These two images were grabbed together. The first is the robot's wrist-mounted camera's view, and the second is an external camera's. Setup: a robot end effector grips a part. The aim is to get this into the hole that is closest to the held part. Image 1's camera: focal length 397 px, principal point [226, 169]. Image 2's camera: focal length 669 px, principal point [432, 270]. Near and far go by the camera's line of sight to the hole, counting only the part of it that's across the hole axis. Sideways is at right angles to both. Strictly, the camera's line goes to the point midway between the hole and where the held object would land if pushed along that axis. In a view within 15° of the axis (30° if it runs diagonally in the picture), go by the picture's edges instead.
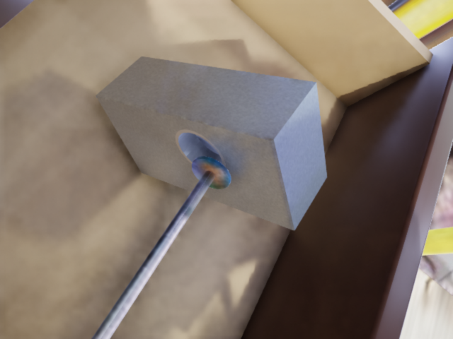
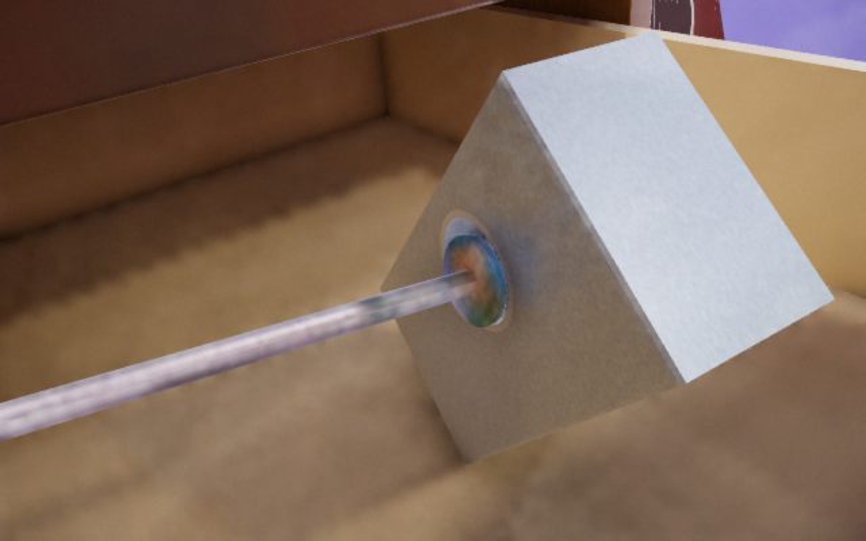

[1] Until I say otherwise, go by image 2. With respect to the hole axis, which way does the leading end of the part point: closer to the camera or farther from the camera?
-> Farther
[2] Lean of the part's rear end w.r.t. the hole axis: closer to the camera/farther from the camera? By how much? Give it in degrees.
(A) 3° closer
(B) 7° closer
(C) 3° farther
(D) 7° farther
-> B
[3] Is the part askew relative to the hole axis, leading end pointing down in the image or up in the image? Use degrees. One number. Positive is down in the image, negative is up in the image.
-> 5
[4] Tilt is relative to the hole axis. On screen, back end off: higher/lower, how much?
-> Higher, 5°
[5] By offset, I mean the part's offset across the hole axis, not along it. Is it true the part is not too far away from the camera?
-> Yes
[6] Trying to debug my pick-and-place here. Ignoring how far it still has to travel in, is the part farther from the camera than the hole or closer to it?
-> Closer
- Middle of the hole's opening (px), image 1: [200, 153]
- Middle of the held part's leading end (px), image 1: [212, 171]
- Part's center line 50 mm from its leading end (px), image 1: [149, 265]
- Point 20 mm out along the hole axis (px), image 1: [173, 184]
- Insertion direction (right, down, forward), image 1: [0.54, -0.69, 0.48]
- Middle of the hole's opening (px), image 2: [474, 271]
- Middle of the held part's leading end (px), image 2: [477, 279]
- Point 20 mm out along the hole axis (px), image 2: [392, 304]
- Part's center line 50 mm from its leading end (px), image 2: [229, 354]
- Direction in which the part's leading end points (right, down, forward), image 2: [0.83, -0.23, 0.51]
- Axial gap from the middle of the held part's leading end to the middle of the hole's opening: 4.9 mm
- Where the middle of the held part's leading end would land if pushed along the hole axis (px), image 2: [497, 271]
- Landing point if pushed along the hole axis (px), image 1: [218, 163]
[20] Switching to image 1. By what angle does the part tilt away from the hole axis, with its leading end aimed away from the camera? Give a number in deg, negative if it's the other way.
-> 8
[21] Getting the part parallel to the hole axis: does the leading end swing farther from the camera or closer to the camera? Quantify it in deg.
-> Closer, 8°
